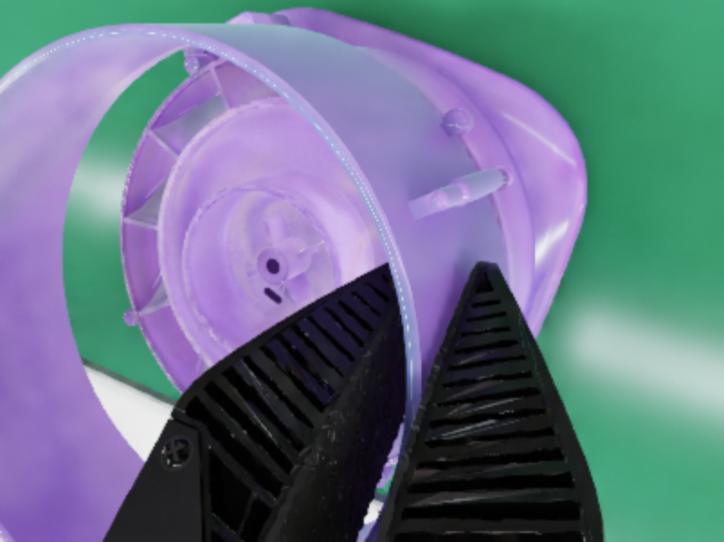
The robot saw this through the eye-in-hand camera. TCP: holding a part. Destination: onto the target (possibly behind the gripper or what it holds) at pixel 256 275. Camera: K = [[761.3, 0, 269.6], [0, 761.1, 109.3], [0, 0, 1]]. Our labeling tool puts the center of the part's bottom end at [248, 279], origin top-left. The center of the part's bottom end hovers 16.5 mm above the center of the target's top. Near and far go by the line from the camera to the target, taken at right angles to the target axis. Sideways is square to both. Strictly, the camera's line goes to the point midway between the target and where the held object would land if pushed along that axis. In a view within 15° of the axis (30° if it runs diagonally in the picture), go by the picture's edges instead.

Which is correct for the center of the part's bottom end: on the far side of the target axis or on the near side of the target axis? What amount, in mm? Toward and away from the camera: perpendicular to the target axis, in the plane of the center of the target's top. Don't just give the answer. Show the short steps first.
Leading end at [248, 279], target at [256, 275]
Gap along the axis ≈ 16.5 mm
Pushed straight on, it lands at [279, 263]
Its miss has a component of 26.3 px to the near side
Scale that way ≈ 3.13 px/mm
Offset = 26.3 / 3.13 = 8.4 mm
Final answer: Near side, 8.4 mm

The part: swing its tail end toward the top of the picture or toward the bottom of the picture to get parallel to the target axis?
Down

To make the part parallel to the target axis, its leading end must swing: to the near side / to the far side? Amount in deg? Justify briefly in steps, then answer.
If it were straight, the part would be seen about 34° from end-on
It's seen about 32° from end-on
Its tail end leans 34 - 32 = 2° to the near side, so its leading end points to the far side
Final answer: Near side, 2 degrees

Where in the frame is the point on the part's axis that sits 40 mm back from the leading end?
[150, 318]

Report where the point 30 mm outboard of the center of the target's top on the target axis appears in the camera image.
[193, 307]

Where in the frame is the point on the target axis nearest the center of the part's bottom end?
[224, 291]

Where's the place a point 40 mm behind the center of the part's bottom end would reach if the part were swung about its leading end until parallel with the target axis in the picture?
[149, 331]
